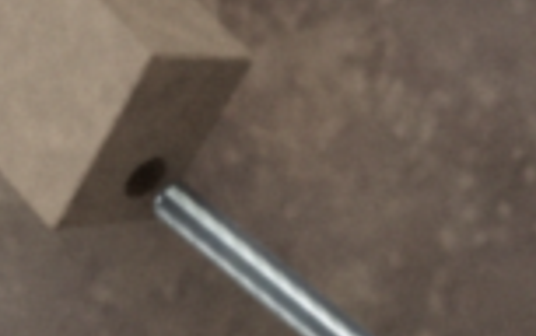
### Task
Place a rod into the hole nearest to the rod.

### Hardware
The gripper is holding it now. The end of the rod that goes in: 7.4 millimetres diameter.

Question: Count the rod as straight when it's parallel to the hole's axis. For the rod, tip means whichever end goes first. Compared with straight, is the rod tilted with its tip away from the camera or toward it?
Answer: It's tilted with its tip toward the camera.

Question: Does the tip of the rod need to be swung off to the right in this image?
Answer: Yes.

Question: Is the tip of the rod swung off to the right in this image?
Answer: No.

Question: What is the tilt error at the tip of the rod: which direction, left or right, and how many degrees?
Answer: Left, 7°

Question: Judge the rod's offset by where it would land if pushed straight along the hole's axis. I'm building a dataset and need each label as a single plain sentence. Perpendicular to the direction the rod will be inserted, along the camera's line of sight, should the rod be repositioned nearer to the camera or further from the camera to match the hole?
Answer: It should be repositioned nearer to the camera.

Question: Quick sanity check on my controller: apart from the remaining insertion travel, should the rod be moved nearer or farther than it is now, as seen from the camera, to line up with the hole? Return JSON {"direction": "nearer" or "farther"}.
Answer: {"direction": "nearer"}

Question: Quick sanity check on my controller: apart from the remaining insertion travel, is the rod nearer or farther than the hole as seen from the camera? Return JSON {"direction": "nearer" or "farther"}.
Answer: {"direction": "farther"}
